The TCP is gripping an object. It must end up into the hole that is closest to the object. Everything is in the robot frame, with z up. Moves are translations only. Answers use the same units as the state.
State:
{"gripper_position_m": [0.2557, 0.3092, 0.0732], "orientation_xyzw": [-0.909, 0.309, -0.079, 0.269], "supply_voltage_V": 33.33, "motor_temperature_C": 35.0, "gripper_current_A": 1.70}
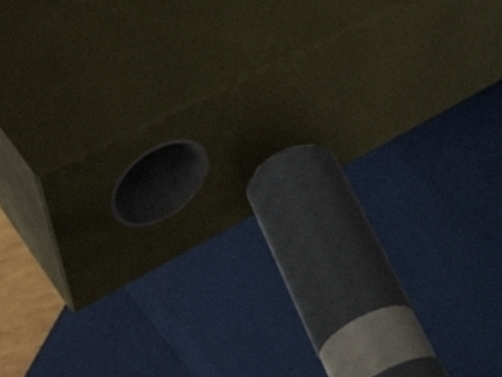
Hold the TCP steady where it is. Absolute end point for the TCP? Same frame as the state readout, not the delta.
[0.2557, 0.3092, 0.0732]
